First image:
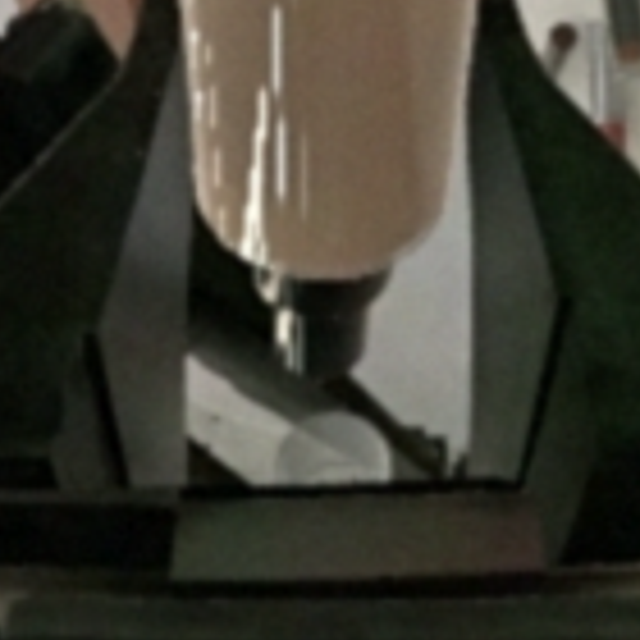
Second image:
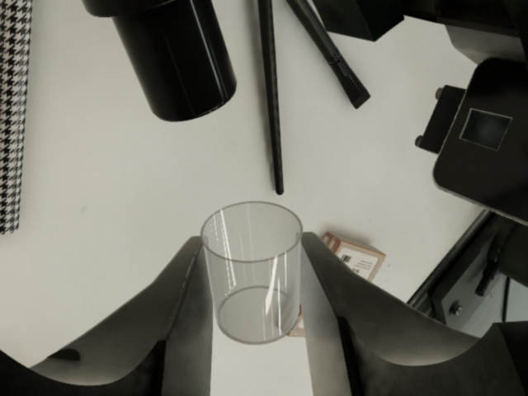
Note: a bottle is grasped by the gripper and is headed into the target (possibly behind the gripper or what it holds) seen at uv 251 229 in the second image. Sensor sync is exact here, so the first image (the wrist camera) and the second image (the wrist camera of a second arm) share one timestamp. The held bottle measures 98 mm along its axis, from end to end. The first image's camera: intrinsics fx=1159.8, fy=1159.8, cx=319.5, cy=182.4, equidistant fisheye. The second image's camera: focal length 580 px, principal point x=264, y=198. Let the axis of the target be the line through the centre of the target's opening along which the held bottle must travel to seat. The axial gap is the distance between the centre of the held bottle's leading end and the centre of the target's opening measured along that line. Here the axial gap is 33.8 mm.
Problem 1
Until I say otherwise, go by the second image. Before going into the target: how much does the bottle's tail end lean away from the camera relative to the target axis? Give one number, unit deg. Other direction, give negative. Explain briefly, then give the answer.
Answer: If it were straight, the bottle would be seen about 67° from end-on
It's seen about 65° from end-on
Its tail end leans 67 - 65 = 2° closer to the camera, so its leading end points farther from the camera
Answer: -2
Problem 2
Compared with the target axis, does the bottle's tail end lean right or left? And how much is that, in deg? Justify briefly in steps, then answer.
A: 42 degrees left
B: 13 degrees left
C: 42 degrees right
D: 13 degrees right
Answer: Leading end at x=196, y=100
10 mm back along its center line: x=177, y=49
If it were straight, that would be at x=189, y=46
The difference has a component of 13.0 px left
At about 5.92 px/mm, that's 13.0 / 5.92 = 2.2 mm
Its tail end leans asin(2.2 / 10) = 13° that way, so its leading end points right
Answer: B
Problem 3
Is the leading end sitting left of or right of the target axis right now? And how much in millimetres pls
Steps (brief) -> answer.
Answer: Leading end at x=196, y=100, target at x=251, y=229
Gap along the axis ≈ 33.8 mm
Pushed straight in, it lands at x=213, y=248
Its miss has a component of 39.8 px left
Scale that way ≈ 4.63 px/mm
Offset = 39.8 / 4.63 = 8.6 mm
Answer: 8.6 mm left
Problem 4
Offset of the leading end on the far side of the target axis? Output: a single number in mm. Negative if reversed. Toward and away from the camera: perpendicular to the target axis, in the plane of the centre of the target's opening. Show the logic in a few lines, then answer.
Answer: The second image: leading end at x=196, y=100, target at x=251, y=229
The first image: leading end at x=320, y=344, target at x=333, y=466
Let g be the gap along the axis, d the offset away from the second image's camera, and s the offset to the right in the second image
s ≈ -8.6 mm
In the second image it looks 23.7 mm out along the axis: 0.81 g + 0.59 d + 0.02 s = 23.7
In the first image it looks 20.9 mm out along the axis: 0.33 g - 0.63 d - 0.7 s = 20.9
Solving: g = 33.8 mm, d = -5.9 mm
Answer: -5.9
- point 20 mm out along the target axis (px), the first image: x=326, y=429
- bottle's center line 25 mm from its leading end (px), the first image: x=322, y=245
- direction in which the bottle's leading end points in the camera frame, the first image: [-0.01, 0.71, 0.70]
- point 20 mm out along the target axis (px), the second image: x=246, y=149
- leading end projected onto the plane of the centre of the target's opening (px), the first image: x=332, y=417
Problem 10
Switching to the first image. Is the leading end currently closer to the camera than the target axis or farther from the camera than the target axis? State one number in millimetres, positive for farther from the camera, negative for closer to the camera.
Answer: 10.2
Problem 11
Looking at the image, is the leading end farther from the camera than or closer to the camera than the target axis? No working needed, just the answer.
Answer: farther
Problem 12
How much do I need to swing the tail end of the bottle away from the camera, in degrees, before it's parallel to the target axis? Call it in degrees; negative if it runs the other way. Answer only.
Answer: -11
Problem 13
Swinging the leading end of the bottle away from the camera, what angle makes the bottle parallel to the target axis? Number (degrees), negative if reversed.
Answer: 11
